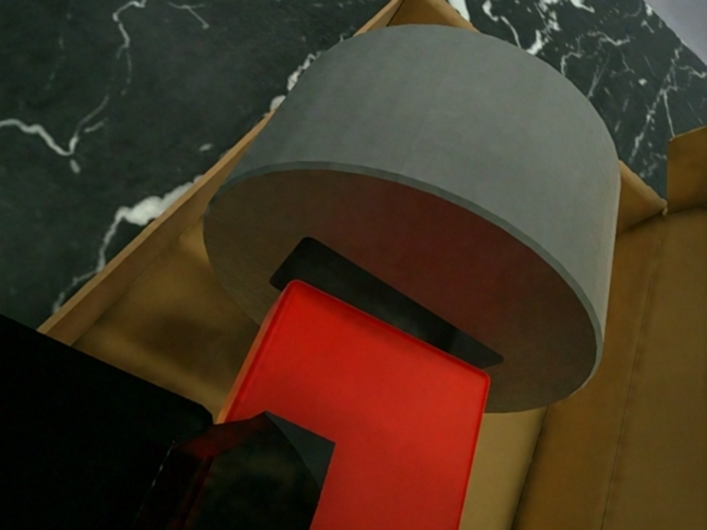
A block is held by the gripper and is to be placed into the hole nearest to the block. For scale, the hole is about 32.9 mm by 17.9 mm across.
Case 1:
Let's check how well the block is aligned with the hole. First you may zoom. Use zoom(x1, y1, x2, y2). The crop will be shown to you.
zoom(200, 90, 630, 520)
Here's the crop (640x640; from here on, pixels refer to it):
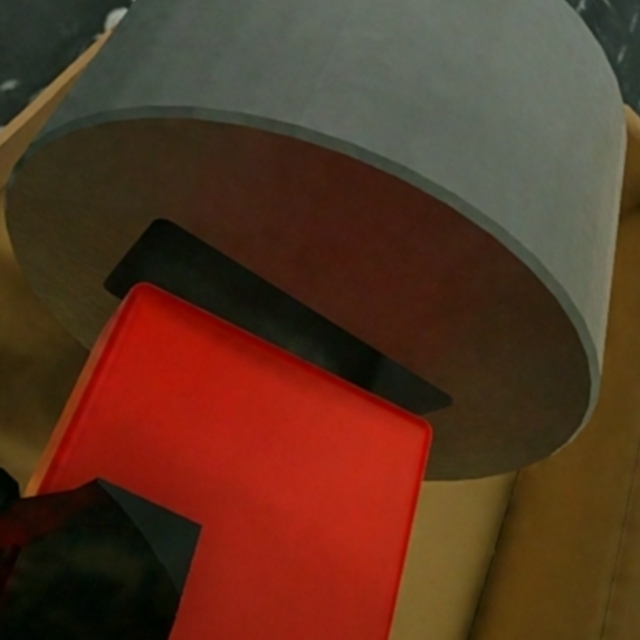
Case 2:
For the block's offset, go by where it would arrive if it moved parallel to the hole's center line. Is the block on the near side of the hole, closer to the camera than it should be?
Yes
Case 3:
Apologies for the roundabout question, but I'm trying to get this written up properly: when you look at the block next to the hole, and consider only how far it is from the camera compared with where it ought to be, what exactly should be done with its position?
Move it farther from the camera
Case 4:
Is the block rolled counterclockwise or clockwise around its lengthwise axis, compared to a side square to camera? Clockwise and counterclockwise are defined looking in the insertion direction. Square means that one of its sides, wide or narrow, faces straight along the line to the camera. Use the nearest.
Clockwise
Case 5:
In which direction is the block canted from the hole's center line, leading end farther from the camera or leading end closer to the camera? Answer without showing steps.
Closer
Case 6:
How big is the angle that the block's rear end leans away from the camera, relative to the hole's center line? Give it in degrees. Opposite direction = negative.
4
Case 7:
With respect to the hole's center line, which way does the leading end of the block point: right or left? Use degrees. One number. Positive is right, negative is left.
-2
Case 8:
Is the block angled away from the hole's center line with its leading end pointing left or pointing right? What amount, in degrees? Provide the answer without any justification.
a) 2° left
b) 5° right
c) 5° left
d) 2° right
a
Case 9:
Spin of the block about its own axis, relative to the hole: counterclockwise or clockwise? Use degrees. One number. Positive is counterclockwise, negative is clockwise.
4
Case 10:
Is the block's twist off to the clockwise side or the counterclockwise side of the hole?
counterclockwise
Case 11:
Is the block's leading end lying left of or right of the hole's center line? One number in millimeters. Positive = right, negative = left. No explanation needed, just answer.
0
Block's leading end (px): (263, 370)
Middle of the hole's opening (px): (269, 341)
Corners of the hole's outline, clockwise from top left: (159, 213), (460, 402), (352, 437), (99, 286)
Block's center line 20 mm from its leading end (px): (186, 594)
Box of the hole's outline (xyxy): [99, 213, 460, 437]
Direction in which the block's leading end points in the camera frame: [0.33, -0.81, 0.48]
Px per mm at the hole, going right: 10.2
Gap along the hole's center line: 5 mm
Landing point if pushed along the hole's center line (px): (278, 330)
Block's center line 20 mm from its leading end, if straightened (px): (177, 588)
